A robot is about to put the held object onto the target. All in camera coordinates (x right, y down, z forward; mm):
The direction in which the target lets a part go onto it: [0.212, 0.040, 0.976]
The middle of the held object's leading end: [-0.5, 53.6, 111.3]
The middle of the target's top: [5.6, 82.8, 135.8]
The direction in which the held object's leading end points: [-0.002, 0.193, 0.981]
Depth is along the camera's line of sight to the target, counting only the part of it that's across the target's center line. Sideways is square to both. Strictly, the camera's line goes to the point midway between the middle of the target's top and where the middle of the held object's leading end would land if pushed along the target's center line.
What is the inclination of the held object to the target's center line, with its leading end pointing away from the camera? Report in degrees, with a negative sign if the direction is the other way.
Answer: 13

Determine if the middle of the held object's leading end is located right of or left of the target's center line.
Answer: Left

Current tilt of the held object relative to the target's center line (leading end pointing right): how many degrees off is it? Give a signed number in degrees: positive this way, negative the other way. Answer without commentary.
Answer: -8

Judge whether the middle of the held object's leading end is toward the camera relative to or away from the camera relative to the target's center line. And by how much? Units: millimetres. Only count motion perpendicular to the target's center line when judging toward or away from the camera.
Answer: Toward, 26.2 mm
